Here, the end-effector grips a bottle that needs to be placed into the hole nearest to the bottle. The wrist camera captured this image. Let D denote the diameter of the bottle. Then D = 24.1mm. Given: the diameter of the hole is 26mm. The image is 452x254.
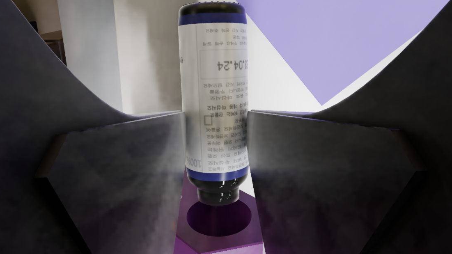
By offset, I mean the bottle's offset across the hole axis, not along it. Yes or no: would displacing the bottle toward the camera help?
No
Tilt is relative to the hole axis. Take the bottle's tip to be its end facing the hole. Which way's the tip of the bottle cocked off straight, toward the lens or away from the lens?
Toward
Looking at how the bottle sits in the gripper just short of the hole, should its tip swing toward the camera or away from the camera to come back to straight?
Its tip should swing 10° away from the camera.
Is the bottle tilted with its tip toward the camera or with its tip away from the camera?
It's tilted 10° with its tip toward the camera.
